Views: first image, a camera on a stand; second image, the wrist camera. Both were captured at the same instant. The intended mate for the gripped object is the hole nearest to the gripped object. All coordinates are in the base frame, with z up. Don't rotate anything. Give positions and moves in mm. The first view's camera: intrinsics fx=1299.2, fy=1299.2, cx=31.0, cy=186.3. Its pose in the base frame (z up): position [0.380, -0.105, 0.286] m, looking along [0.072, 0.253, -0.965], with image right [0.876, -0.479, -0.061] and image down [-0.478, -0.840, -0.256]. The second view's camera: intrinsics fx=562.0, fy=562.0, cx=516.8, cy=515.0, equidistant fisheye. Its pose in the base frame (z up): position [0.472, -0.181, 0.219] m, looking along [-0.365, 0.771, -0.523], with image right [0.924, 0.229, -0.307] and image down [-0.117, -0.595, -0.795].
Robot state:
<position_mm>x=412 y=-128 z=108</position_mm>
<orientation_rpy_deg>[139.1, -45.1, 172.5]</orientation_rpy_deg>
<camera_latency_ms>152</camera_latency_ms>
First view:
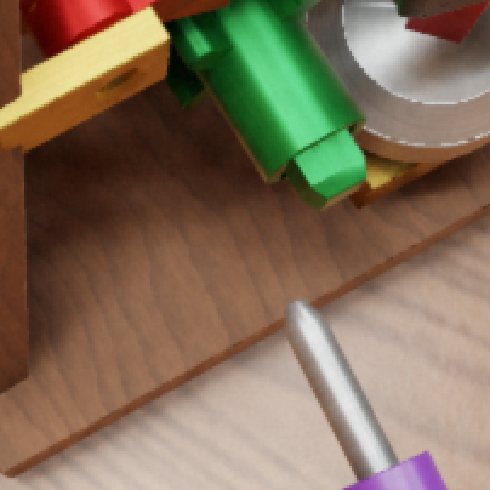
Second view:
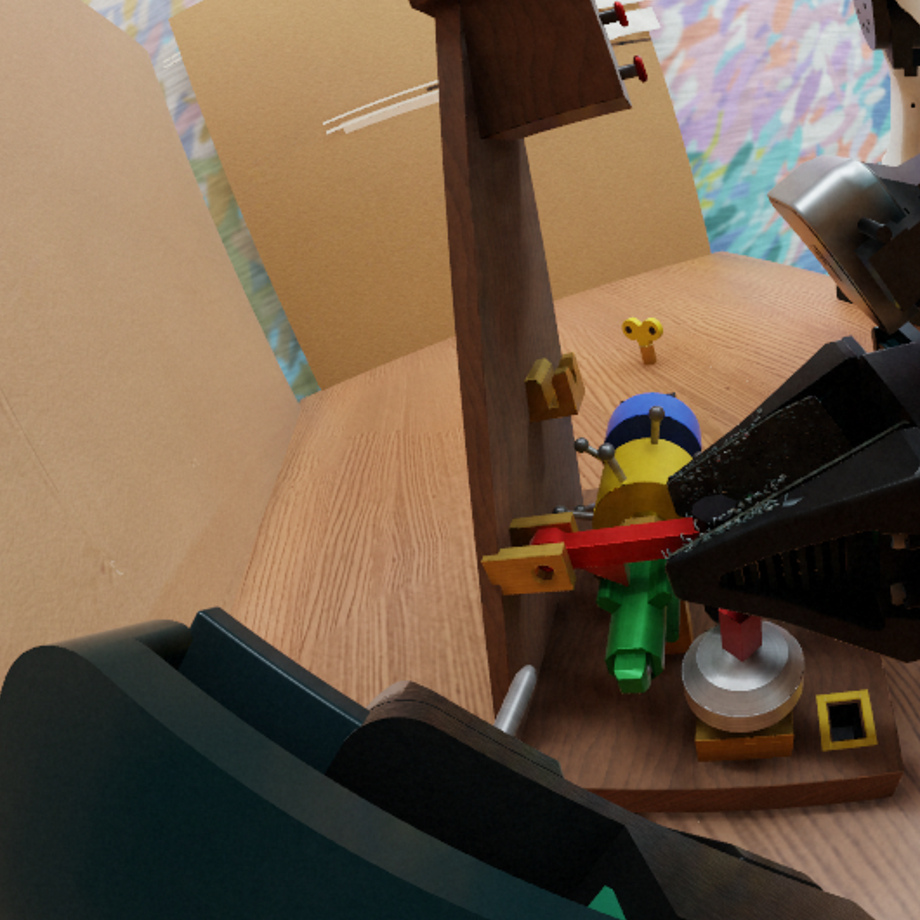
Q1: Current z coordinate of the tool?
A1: 108 mm
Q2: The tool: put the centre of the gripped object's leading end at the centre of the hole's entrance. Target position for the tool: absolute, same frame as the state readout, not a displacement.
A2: x=408 y=-88 z=107
